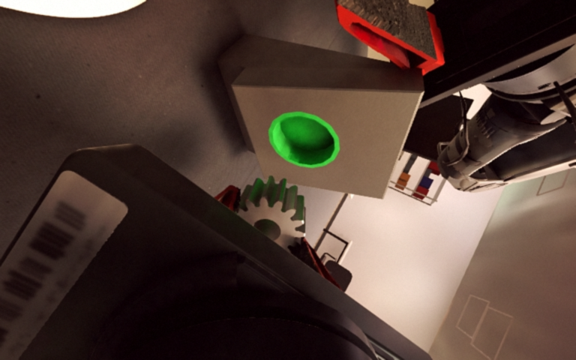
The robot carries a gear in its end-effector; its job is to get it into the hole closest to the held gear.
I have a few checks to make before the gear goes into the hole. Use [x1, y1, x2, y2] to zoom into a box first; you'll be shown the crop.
[200, 50, 400, 250]
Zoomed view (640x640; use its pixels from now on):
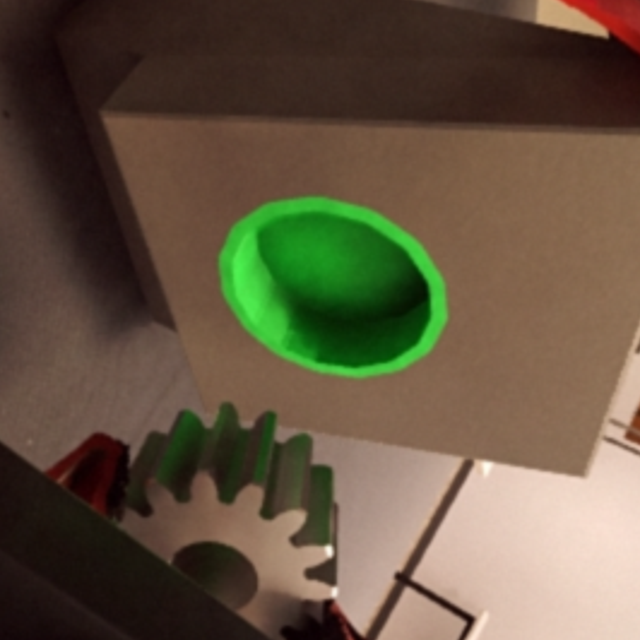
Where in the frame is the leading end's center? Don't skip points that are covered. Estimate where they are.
(233, 495)
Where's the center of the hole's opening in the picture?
(328, 297)
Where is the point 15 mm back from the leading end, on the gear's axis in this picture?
(221, 540)
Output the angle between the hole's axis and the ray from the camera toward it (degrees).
45.5
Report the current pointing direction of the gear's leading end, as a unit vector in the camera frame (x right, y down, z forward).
[0.08, -0.46, 0.89]
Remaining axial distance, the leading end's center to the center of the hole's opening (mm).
41.4 mm
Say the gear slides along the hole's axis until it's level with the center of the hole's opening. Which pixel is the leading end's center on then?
(292, 349)
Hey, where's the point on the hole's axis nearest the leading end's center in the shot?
(269, 454)
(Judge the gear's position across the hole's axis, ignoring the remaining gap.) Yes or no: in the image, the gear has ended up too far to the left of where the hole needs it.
Yes
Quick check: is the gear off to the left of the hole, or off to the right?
It's off to the left.
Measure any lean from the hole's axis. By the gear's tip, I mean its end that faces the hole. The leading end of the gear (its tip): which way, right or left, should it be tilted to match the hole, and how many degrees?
Right, 4.7°
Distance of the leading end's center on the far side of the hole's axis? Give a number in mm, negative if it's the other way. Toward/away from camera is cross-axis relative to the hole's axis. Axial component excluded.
20.3
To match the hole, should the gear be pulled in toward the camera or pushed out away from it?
Pulled in
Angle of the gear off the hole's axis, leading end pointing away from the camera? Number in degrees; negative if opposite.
28.8
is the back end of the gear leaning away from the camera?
no
